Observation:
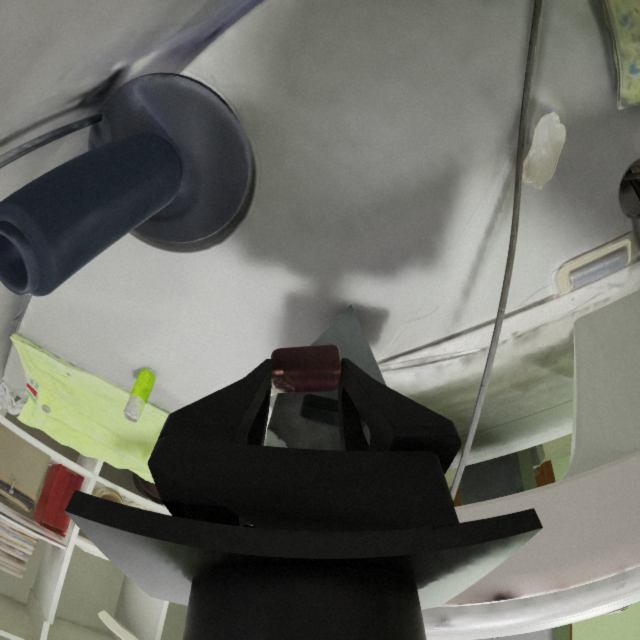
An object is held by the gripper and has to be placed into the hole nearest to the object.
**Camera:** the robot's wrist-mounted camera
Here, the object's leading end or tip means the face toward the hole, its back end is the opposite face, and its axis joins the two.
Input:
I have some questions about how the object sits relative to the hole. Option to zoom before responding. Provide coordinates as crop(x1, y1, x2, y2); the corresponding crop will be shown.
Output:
crop(190, 280, 410, 500)
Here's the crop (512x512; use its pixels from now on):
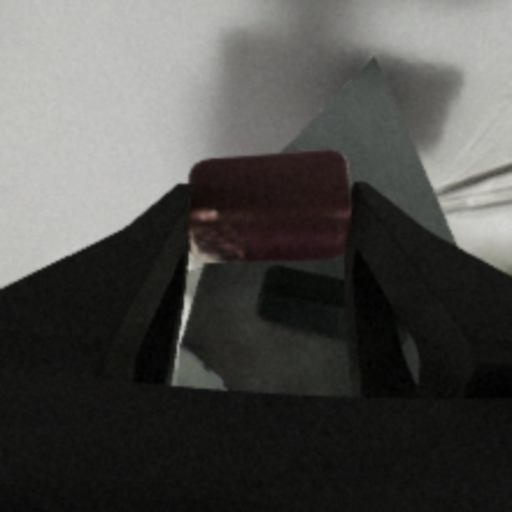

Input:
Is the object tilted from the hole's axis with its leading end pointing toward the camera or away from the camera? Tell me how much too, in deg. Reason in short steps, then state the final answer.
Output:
Leading end at [268, 235]
20 mm back along its center line: [261, 188]
If it were straight, that would be at [280, 177]
The difference has a component of 14.1 px toward the camera
At about 4.08 px/mm, that's 14.1 / 4.08 = 3.5 mm
Its back end leans asin(3.5 / 20) = 10° that way, so its leading end points away from the camera
=> away, 10 degrees

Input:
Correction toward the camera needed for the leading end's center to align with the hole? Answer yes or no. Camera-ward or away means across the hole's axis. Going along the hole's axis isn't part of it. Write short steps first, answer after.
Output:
Leading end at [268, 235], hole at [334, 307]
Gap along the axis ≈ 14.1 mm
Pushed straight in, it lands at [260, 269]
Its miss has a component of 16.3 px away from the camera
Scale that way ≈ 3.75 px/mm
Offset = 16.3 / 3.75 = 4.3 mm
=> yes

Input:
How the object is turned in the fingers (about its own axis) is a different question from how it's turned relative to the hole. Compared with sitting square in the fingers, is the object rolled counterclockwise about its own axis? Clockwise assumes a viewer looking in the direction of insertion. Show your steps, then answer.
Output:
Across its leading end, its midline runs from [195, 238] to [341, 230]
Square in the fingers, that would run from [195, 233] to [341, 235]
So it's rolled about 4° counterclockwise
=> yes

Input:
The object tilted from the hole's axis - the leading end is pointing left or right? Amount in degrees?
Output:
right, 8 degrees

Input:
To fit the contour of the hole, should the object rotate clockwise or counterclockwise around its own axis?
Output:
clockwise

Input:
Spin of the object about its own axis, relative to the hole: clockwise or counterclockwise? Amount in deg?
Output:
counterclockwise, 13 degrees
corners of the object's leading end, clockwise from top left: [196, 209], [338, 201], [343, 261], [194, 268]
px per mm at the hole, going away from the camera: 3.8
